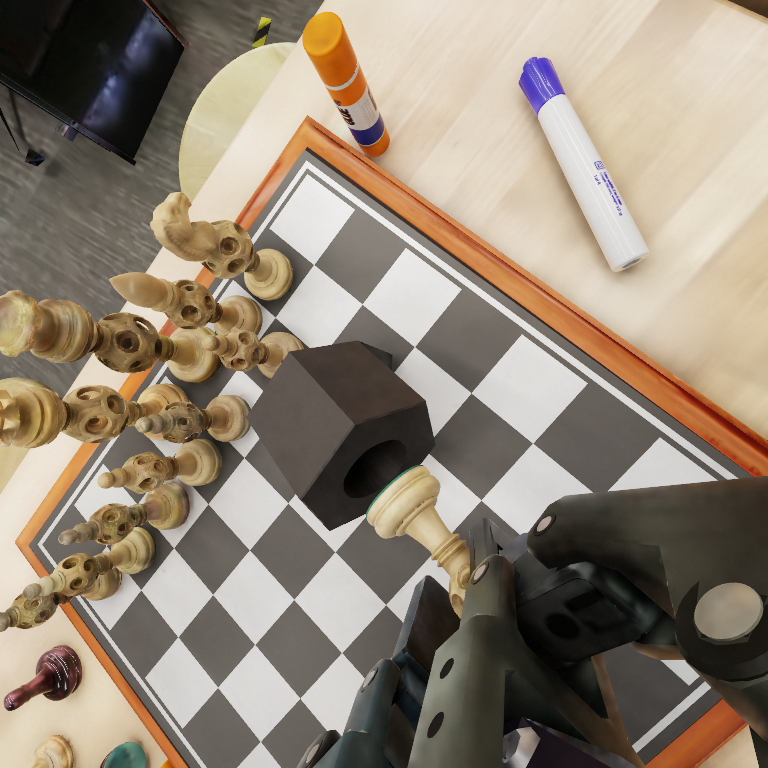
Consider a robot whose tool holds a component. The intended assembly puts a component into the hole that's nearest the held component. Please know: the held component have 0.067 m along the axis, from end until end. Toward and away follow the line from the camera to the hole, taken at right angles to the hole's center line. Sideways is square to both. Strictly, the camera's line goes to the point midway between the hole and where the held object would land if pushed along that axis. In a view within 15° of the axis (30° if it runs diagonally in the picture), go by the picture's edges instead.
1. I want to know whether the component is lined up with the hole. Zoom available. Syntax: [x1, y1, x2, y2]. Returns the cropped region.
[310, 390, 520, 600]
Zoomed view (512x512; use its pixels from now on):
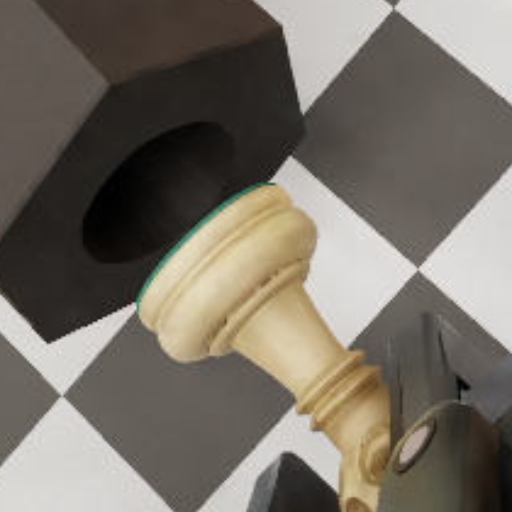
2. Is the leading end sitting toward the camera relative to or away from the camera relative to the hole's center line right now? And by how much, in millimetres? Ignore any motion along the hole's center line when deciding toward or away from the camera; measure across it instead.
toward, 0.7 mm
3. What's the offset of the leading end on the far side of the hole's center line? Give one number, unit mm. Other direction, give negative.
-0.7
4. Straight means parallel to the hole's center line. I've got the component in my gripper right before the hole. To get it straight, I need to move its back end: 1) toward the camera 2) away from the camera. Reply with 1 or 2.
1
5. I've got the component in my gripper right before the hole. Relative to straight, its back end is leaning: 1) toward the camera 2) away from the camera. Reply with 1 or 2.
2
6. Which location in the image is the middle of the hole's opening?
(162, 193)
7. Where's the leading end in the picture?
(208, 246)
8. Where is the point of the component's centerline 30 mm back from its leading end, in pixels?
(357, 417)
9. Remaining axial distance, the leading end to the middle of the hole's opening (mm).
11.8 mm
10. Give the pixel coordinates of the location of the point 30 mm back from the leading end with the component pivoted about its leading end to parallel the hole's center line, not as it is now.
(352, 414)
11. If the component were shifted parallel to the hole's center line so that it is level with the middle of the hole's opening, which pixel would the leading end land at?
(160, 191)
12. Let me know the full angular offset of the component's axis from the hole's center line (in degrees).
9 deg
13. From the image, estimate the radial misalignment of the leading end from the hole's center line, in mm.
0.7 mm
